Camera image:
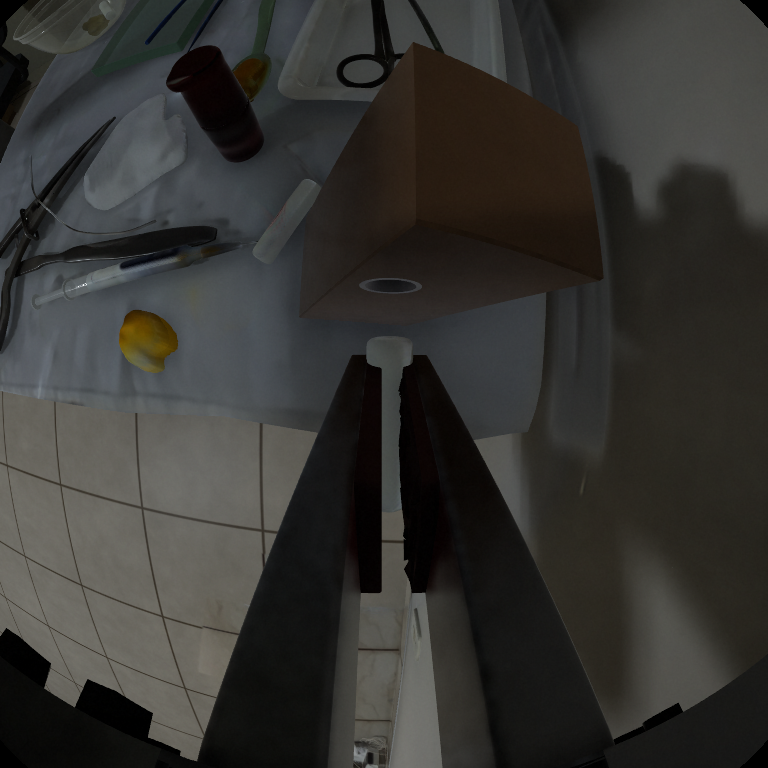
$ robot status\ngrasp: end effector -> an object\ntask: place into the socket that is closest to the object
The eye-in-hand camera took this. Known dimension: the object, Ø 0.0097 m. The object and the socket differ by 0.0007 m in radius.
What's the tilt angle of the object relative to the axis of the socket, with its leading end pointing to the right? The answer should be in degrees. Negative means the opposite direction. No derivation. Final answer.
-1

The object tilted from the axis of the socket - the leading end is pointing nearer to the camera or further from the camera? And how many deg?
12° nearer

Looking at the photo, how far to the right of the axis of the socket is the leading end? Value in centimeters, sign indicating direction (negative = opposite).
+0.01
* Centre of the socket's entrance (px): [390, 286]
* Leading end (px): [389, 337]
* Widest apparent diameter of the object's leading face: 46 px
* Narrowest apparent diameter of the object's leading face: 5 px
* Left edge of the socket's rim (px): [364, 285]
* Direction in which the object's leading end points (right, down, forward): [0.00, -0.97, -0.23]
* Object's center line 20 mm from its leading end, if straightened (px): [387, 433]
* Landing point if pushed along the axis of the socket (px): [391, 284]
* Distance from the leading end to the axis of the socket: 0.20 cm
